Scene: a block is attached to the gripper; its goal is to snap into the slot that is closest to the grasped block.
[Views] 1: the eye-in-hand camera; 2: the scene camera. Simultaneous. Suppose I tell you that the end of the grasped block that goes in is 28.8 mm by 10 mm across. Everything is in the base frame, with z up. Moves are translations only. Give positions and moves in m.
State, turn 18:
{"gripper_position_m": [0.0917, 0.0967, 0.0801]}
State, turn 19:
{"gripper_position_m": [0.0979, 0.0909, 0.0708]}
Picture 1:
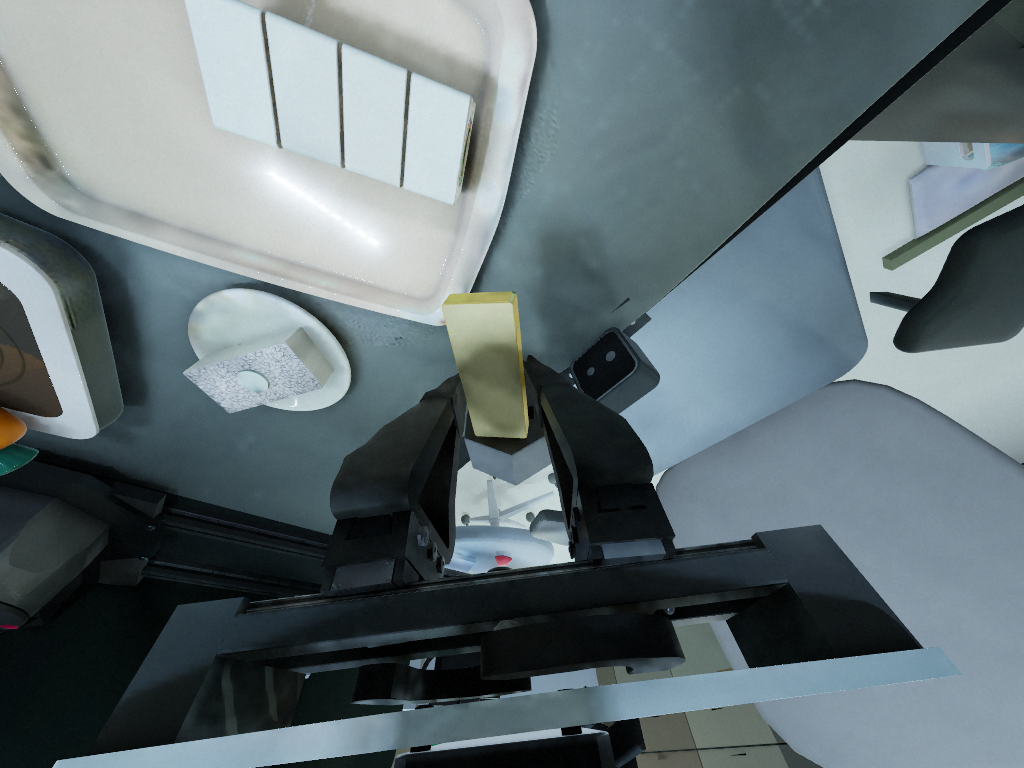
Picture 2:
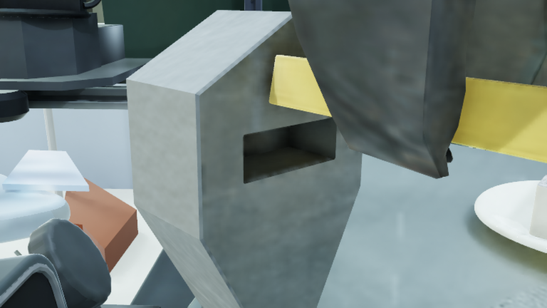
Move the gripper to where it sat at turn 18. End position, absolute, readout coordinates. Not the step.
[0.0917, 0.0967, 0.0801]
